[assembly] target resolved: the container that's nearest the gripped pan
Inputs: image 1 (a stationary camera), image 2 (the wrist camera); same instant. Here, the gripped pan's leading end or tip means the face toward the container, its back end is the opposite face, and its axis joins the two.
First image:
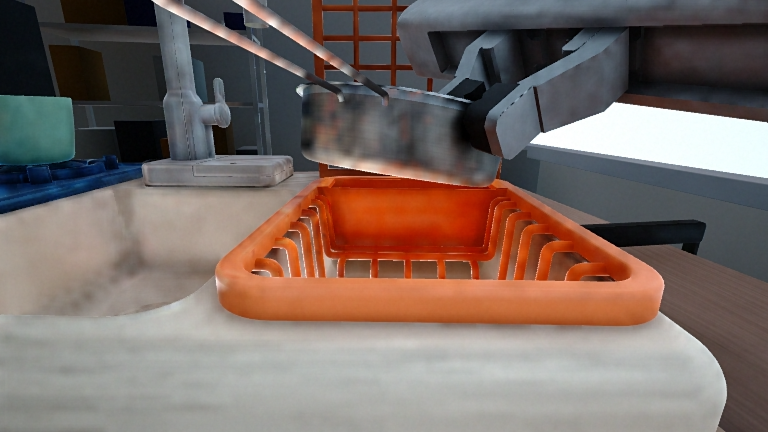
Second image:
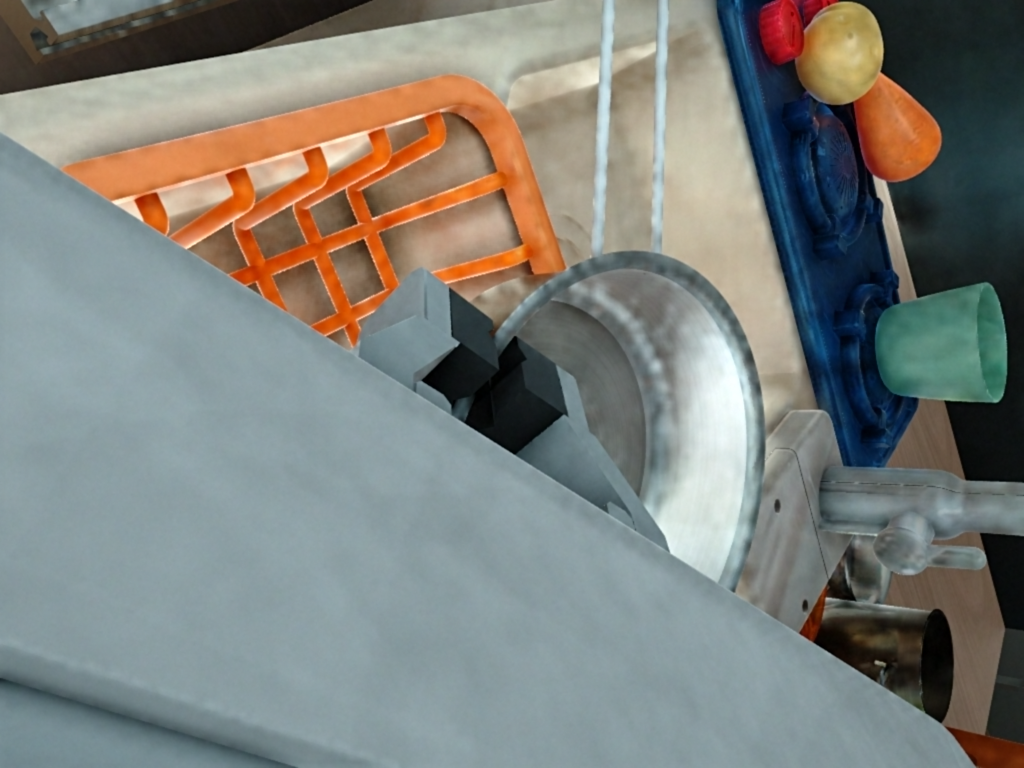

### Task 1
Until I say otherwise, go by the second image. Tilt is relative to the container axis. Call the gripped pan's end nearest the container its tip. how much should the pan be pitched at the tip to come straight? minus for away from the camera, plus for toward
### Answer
+3.5°

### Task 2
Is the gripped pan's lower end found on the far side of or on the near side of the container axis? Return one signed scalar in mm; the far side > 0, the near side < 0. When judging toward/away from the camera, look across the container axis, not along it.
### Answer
13

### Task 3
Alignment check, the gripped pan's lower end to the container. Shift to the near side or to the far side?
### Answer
near side

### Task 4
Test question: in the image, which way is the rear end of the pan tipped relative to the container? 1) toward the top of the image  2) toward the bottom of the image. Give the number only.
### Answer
2

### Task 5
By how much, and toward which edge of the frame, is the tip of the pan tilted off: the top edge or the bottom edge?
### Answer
10.6° toward the top edge

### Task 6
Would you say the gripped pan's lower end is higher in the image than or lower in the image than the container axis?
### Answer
lower

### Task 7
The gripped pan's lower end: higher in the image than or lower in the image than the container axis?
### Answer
lower
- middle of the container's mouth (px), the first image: (416, 206)
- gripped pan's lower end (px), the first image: (395, 172)
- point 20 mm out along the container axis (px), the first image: (418, 162)
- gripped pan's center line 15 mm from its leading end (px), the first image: (401, 140)
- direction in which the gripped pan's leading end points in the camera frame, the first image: [-0.15, 0.98, 0.16]
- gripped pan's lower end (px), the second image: (533, 472)
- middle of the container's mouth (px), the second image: (450, 461)
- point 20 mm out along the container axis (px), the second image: (513, 462)
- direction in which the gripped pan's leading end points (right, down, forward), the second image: [-0.65, -0.12, 0.75]
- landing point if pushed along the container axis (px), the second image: (490, 471)
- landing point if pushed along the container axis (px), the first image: (395, 201)
